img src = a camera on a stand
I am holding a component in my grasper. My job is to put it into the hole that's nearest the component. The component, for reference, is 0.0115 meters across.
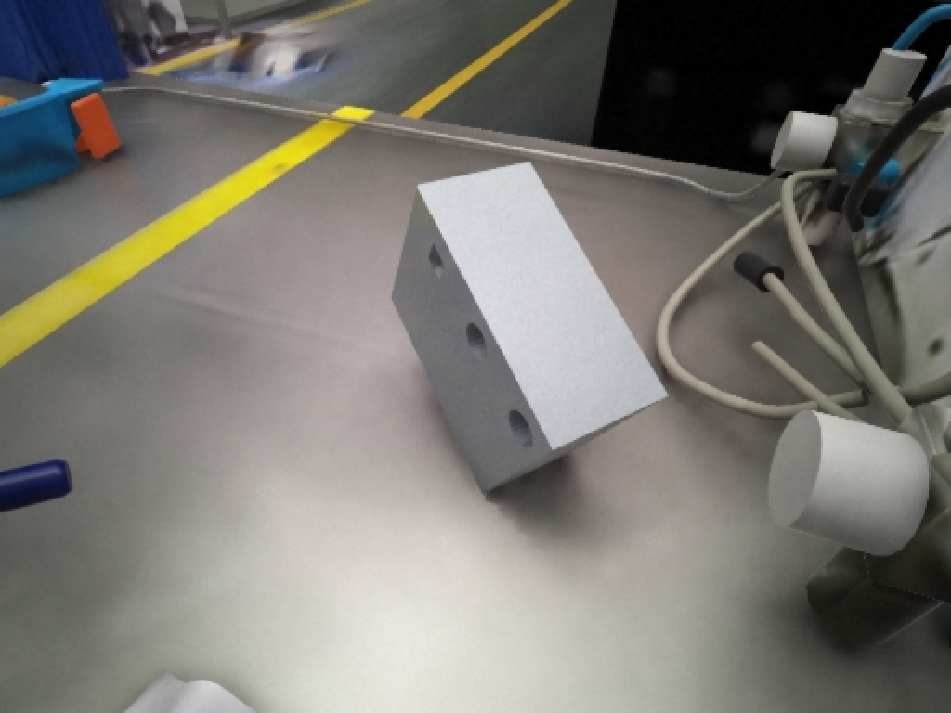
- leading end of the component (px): (69, 475)
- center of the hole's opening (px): (476, 341)
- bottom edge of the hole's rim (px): (482, 360)
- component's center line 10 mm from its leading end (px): (25, 486)
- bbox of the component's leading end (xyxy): [64, 458, 73, 493]
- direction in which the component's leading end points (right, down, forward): [0.84, -0.18, 0.52]
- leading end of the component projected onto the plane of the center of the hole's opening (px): (467, 338)
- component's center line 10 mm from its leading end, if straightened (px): (28, 490)
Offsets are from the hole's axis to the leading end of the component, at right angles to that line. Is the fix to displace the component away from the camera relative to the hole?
No
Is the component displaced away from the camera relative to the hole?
Yes
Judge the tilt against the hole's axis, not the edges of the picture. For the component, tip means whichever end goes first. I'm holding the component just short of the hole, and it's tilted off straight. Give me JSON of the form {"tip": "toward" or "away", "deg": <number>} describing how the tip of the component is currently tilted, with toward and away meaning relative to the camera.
{"tip": "away", "deg": 8.2}
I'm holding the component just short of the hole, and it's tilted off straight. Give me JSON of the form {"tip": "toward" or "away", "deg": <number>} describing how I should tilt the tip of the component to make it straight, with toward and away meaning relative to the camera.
{"tip": "toward", "deg": 8.2}
